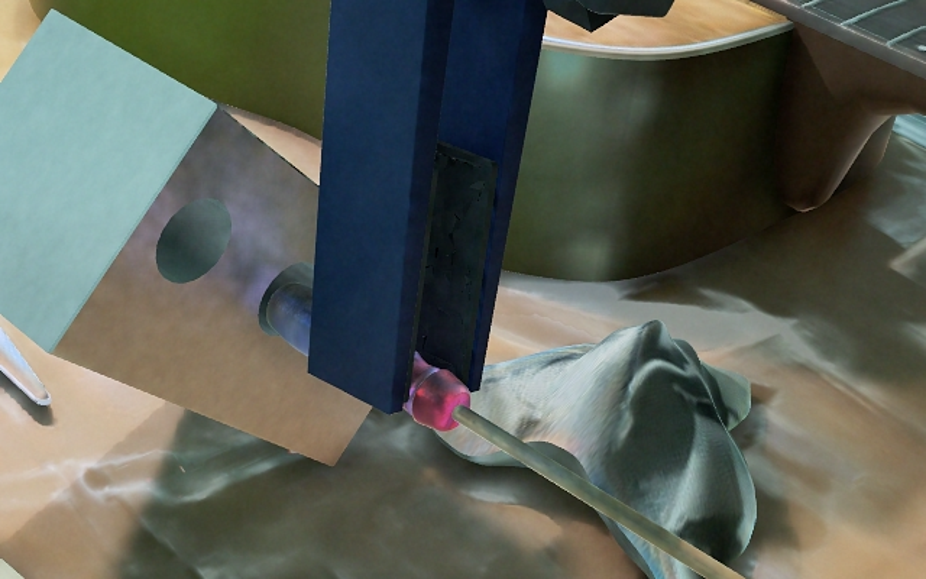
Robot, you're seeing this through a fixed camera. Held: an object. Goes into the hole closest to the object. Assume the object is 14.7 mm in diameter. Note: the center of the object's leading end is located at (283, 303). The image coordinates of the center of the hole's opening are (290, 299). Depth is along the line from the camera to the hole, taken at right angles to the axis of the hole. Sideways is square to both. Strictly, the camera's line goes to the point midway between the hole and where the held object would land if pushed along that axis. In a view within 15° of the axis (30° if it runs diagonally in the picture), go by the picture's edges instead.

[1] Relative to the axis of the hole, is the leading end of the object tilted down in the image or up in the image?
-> down
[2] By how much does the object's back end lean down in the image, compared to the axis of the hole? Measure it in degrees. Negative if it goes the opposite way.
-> -2
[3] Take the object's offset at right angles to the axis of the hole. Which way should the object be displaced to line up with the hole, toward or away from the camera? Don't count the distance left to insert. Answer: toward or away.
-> away
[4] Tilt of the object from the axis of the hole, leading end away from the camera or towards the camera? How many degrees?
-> away, 5 degrees
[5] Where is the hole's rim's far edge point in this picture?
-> (310, 313)
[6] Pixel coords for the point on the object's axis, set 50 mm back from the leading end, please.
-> (433, 396)
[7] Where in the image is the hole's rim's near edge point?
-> (269, 285)
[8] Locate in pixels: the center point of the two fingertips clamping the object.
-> (394, 377)
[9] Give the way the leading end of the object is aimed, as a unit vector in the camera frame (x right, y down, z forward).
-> [-0.72, -0.39, 0.57]
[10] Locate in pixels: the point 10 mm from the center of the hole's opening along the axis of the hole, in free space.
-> (318, 318)
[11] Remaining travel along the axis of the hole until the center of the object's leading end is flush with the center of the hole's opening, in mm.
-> 3.1 mm
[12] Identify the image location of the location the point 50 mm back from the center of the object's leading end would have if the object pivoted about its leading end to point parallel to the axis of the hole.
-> (438, 408)
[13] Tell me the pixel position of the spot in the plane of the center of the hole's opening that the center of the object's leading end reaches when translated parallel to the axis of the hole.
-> (274, 297)
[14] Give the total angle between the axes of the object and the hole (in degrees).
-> 5 degrees
